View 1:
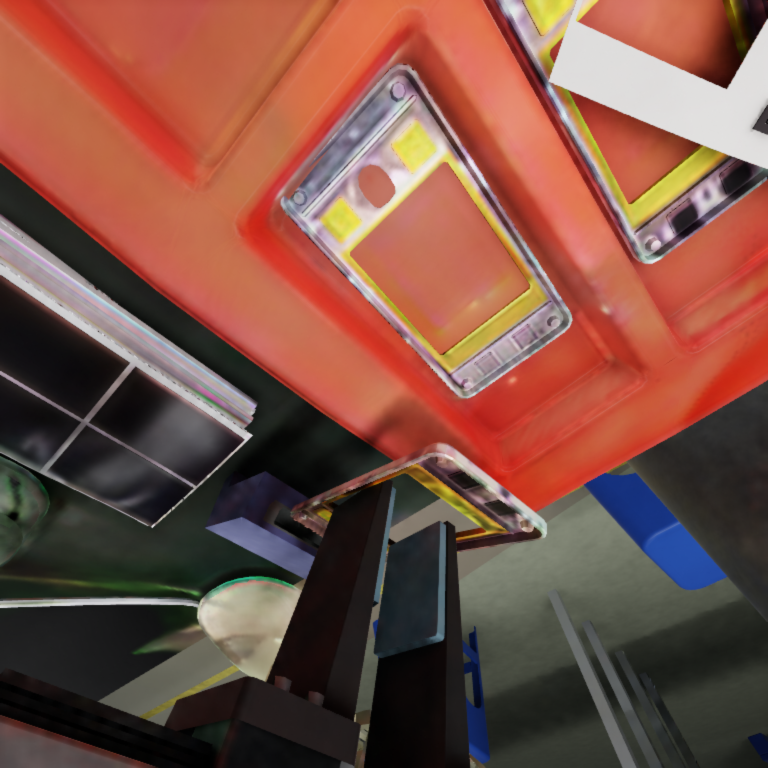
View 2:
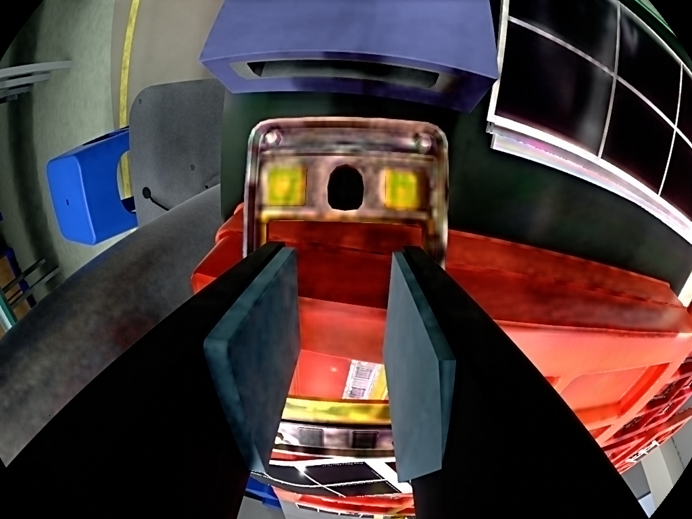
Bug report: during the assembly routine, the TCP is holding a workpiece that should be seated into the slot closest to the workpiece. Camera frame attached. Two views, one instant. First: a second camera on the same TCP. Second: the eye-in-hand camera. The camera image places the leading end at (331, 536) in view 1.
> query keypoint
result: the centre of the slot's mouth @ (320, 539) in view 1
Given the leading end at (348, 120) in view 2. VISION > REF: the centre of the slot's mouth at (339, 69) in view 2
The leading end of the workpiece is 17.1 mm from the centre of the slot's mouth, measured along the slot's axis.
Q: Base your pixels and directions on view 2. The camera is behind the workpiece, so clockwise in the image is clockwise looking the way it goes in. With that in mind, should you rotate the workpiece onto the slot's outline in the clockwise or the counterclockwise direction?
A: Rotate it in the counterclockwise direction.

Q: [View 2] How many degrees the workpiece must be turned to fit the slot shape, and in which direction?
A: 3° counterclockwise

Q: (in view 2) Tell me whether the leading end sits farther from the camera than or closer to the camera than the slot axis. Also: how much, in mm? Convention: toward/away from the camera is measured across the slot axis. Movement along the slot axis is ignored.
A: Closer, 3.2 mm

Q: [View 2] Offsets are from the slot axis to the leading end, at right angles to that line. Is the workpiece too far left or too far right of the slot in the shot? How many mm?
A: Right, 4.3 mm

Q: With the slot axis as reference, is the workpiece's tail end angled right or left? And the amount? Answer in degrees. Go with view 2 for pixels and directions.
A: Right, 6°

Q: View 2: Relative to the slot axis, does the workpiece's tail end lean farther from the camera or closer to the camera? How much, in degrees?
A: Closer, 1°

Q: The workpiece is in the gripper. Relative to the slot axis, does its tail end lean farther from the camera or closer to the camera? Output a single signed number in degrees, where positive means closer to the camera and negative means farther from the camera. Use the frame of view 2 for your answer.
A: 1
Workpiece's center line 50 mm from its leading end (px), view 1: (400, 517)
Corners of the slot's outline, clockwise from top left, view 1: (281, 505), (361, 552), (356, 570), (273, 523)
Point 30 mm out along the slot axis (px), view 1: (358, 533)
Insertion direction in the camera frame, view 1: [-0.68, 0.35, 0.64]
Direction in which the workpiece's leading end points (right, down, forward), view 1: [-0.60, 0.42, 0.68]
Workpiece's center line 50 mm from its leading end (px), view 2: (341, 322)
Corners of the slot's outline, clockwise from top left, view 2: (246, 62), (439, 73), (433, 89), (257, 77)
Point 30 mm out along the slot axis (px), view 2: (322, 169)
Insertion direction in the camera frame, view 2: [0.14, -0.99, -0.10]
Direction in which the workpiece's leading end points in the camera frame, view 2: [0.03, -0.99, -0.10]
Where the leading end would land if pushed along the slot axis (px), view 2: (356, 65)
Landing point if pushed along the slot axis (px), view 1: (311, 539)
